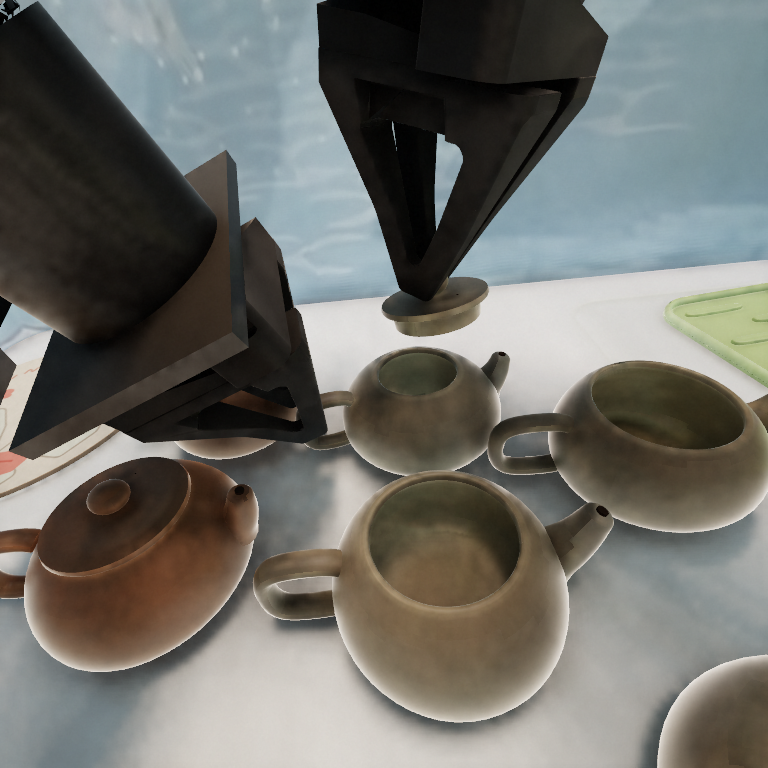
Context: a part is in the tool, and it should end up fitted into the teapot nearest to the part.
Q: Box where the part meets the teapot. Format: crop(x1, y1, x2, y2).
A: crop(340, 230, 570, 460)
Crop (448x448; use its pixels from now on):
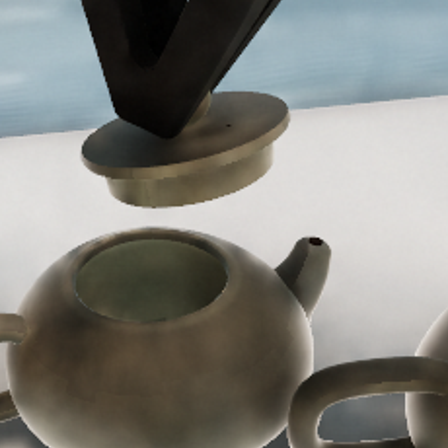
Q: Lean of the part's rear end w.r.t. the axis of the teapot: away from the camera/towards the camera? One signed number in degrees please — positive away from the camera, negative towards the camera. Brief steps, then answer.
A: Leading end at [190, 172]
10 mm back along its center line: [182, 129]
If it were straight, that would be at [188, 130]
The difference has a component of 2.3 px away from the camera
At about 1.99 px/mm, that's 2.3 / 1.99 = 1.2 mm
Its rear end leans asin(1.2 / 10) = 7° that way, so its leading end points towards the camera
Answer: +7
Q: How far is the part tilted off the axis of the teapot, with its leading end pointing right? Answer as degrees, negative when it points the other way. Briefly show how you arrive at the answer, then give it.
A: Leading end at [190, 172]
10 mm back along its center line: [182, 129]
If it were straight, that would be at [188, 130]
The difference has a component of 6.2 px left
At about 4.8 px/mm, that's 6.2 / 4.8 = 1.3 mm
Its rear end leans asin(1.3 / 10) = 7° that way, so its leading end points right
Answer: +7
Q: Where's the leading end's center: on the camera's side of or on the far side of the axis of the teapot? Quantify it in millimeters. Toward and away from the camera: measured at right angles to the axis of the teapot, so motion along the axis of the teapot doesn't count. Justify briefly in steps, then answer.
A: Leading end at [190, 172], teapot at [149, 273]
Gap along the axis ≈ 33.6 mm
Pushed straight in, it lands at [195, 298]
Its miss has a component of 27.4 px towards the camera
Scale that way ≈ 2.32 px/mm
Offset = 27.4 / 2.32 = 11.8 mm
Answer: camera's side, 11.8 mm
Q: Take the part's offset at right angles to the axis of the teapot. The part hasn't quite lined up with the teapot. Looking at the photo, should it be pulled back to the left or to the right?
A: It should be pulled back to the left.
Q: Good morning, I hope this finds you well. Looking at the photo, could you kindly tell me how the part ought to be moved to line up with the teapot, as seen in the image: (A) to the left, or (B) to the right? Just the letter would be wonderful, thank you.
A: A
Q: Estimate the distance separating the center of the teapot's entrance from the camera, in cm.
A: 20.6 cm
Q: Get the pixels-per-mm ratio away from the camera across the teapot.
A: 2.2
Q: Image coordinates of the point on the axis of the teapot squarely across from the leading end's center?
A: [139, 153]
